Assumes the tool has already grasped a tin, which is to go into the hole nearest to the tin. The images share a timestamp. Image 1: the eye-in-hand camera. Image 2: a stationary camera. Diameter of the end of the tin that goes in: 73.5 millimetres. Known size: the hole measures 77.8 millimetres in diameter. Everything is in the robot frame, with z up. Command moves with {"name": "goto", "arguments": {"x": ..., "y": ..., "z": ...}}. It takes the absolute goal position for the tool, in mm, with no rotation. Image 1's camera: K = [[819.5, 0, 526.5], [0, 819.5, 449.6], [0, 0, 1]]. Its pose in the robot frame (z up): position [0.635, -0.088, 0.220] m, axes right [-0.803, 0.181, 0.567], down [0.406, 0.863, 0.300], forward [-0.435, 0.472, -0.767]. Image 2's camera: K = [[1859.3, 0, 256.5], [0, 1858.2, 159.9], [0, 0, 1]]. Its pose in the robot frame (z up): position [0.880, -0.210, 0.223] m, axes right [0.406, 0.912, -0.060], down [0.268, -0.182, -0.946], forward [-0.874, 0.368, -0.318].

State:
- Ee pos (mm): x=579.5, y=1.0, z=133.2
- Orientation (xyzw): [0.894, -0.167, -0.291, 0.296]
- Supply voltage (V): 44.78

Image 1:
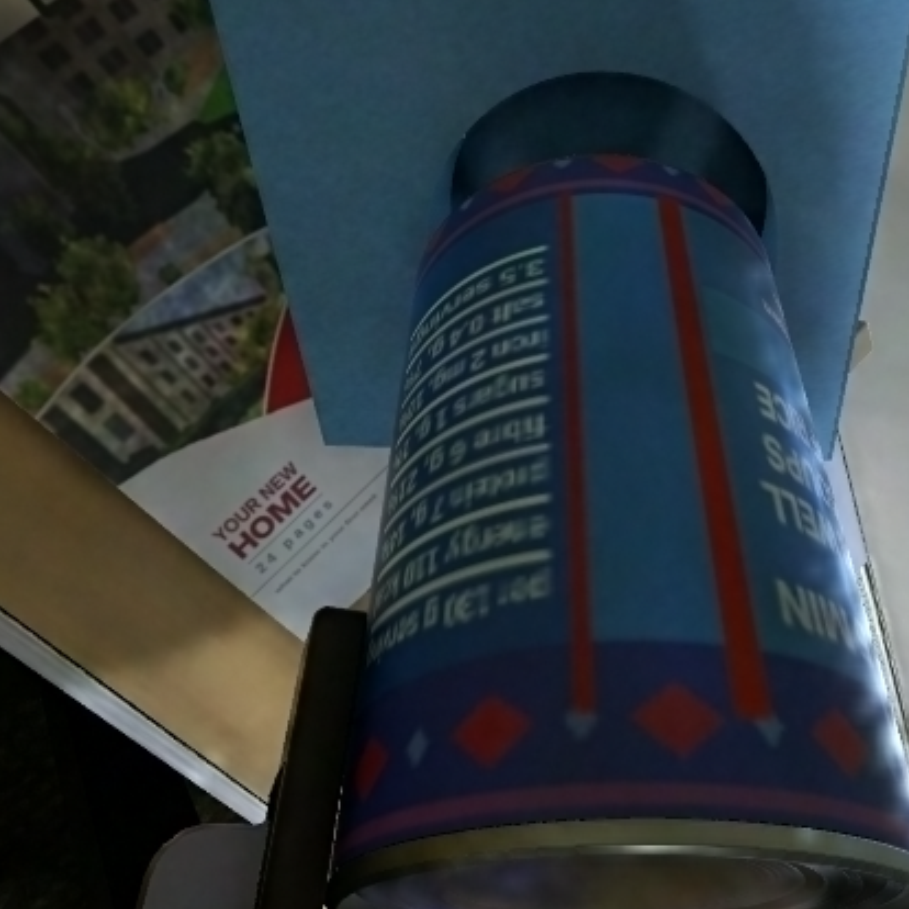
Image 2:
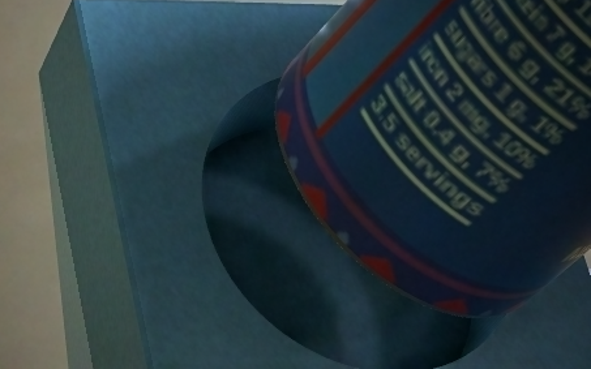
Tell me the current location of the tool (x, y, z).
x=579.5, y=1.0, z=133.2

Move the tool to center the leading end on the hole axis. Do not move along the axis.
{"name": "goto", "arguments": {"x": 579.1, "y": -2.7, "z": 134.1}}
